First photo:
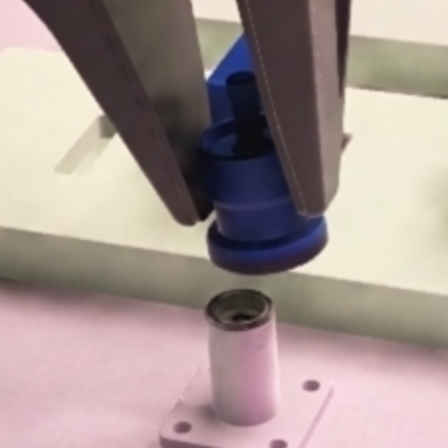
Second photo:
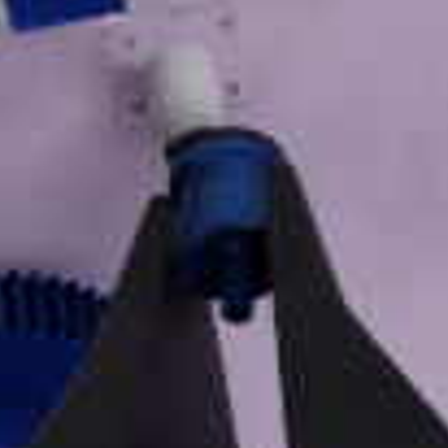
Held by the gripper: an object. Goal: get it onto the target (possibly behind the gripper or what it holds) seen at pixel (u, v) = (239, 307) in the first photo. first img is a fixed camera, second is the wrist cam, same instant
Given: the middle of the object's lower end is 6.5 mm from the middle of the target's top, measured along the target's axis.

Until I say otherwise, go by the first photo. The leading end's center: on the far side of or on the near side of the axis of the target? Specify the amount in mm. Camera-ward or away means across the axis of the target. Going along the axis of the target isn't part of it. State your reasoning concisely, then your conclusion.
The first photo: leading end at [269, 249], target at [239, 307]
The second photo: leading end at [228, 169], target at [198, 153]
Let g be the gap along the axis, d the offset away from the first photo's camera, and s the offset to the right in the first photo
s ≈ 4.0 mm
In the first photo it looks 6.6 mm out along the axis: 0.82 g + 0.57 d - 0.01 s = 6.6
In the second photo it looks 2.6 mm out along the axis: 0.75 g - 0.62 d - 0.23 s = 2.6
Solving: g = 6.5 mm, d = 2.2 mm
Final answer: far side, 2.2 mm

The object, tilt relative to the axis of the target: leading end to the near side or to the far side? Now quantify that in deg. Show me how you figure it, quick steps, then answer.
If it were straight, the object would be seen about 57° from end-on
It's seen about 65° from end-on
Its back end leans 65 - 57 = 8° to the far side, so its leading end points to the near side
Final answer: near side, 8 degrees

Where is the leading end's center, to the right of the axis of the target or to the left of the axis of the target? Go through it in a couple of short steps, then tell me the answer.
Leading end at [269, 249], target at [239, 307]
Gap along the axis ≈ 6.5 mm
Pushed straight on, it lands at [272, 294]
Its miss has a component of 33.4 px right
Scale that way ≈ 8.33 px/mm
Offset = 33.4 / 8.33 = 4.0 mm
Final answer: right

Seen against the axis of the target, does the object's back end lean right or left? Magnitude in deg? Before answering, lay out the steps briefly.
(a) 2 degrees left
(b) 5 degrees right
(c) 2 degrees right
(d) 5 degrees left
Leading end at [269, 249]
20 mm back along its center line: [243, 92]
If it were straight, that would be at [259, 100]
The difference has a component of 15.8 px left
At about 8.84 px/mm, that's 15.8 / 8.84 = 1.8 mm
Its back end leans asin(1.8 / 20) = 5° that way, so its leading end points right
Final answer: d
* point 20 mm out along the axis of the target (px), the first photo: [228, 162]
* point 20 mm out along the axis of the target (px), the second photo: [228, 284]
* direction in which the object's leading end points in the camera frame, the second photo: [0.01, -0.58, 0.82]
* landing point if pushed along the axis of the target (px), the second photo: [218, 128]
